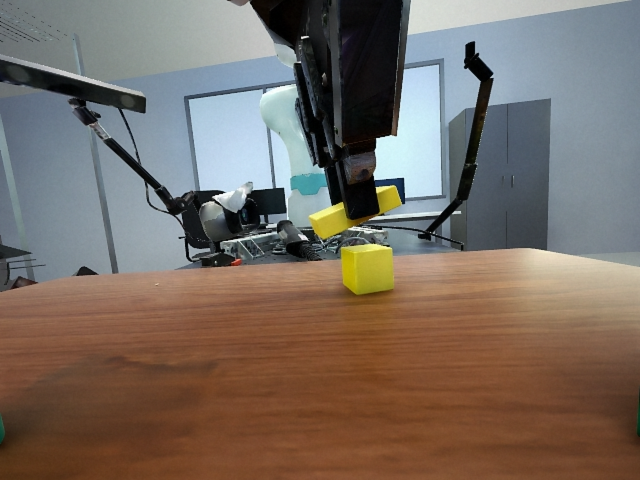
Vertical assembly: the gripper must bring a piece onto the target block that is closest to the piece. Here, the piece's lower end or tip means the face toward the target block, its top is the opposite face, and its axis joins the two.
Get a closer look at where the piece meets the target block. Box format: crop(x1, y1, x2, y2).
crop(290, 170, 430, 310)
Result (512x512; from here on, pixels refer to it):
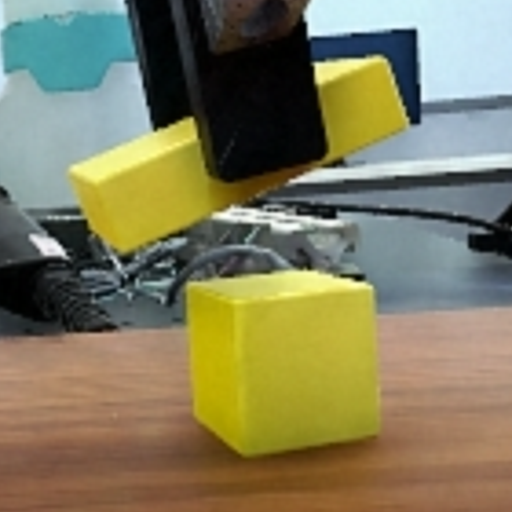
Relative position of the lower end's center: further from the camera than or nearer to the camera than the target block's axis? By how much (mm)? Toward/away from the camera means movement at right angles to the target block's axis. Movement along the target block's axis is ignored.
Hard to tell from this view: probably between 17.0 mm nearer and 4.0 mm further. A closer look or another angle would help.
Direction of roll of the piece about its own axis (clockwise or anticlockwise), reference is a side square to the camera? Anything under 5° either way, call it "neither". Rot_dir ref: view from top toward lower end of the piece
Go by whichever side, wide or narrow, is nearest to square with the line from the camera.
anticlockwise
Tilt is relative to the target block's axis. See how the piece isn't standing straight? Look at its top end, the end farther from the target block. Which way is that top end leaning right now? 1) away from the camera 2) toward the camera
2
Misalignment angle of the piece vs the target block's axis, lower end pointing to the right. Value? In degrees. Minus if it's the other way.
15
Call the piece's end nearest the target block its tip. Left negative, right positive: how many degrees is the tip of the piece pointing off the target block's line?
15°
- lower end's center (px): (242, 183)
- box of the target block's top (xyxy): [182, 268, 379, 300]
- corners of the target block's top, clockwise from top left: (182, 281), (309, 268), (379, 283), (231, 300)
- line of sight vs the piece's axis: 77°
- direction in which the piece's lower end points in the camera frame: [0.36, 0.90, 0.24]
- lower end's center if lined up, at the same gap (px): (268, 182)
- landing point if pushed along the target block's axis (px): (248, 283)
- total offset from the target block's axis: 5.1 mm
